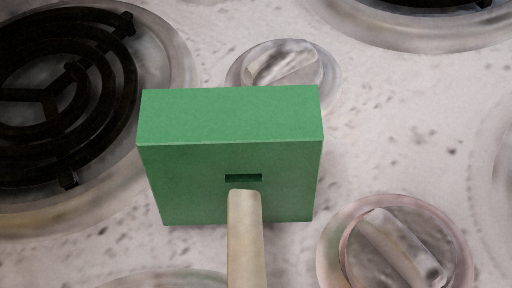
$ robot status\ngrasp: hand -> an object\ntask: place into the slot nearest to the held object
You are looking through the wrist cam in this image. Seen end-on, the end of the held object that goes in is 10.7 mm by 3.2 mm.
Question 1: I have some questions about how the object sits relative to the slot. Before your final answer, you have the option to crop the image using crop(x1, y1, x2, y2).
crop(160, 118, 330, 288)
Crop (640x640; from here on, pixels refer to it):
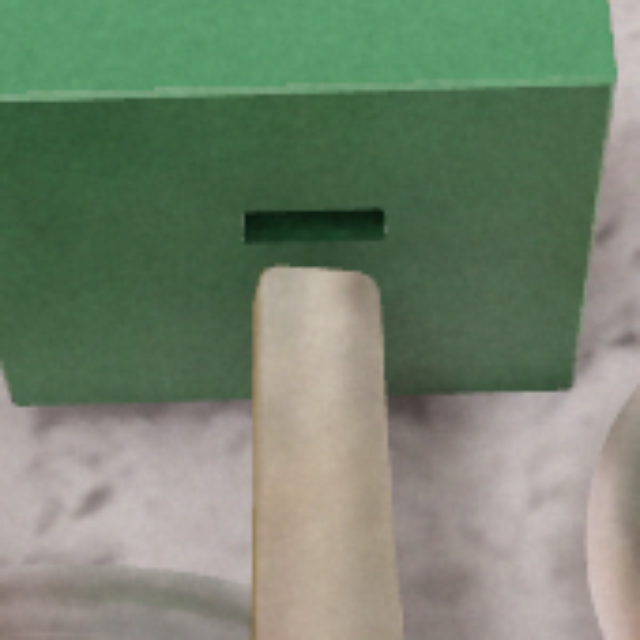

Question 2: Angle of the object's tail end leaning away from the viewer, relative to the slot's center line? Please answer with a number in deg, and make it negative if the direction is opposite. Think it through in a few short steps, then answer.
Leading end at (316, 277)
20 mm back along its center line: (317, 500)
If it were straight, that would be at (319, 493)
The difference has a component of 8.0 px away from the viewer
At about 5.31 px/mm, that's 8.0 / 5.31 = 1.5 mm
Its tail end leans asin(1.5 / 20) = 4° that way, so its leading end points toward the viewer
Answer: 4

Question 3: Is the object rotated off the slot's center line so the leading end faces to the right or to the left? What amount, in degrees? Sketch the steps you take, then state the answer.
Leading end at (316, 277)
20 mm back along its center line: (317, 500)
If it were straight, that would be at (319, 493)
The difference has a component of 2.4 px to the left
At about 12.49 px/mm, that's 2.4 / 12.49 = 0.2 mm
Its tail end leans asin(0.2 / 20) = 1° that way, so its leading end points to the right
Answer: Right, 1 deg

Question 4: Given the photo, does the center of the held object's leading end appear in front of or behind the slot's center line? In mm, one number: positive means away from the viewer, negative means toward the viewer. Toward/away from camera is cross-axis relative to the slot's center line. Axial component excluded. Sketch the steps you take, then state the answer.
Leading end at (316, 277), slot at (313, 226)
Gap along the axis ≈ 6.6 mm
Pushed straight in, it lands at (316, 211)
Its miss has a component of 14.4 px toward the viewer
Scale that way ≈ 6.1 px/mm
Offset = 14.4 / 6.1 = 2.4 mm
Answer: -2.4

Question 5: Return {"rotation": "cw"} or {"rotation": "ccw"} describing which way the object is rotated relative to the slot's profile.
{"rotation": "cw"}

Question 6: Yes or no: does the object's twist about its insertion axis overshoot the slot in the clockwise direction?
Yes

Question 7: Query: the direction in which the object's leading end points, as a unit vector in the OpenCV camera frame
[-0.01, -0.85, 0.52]
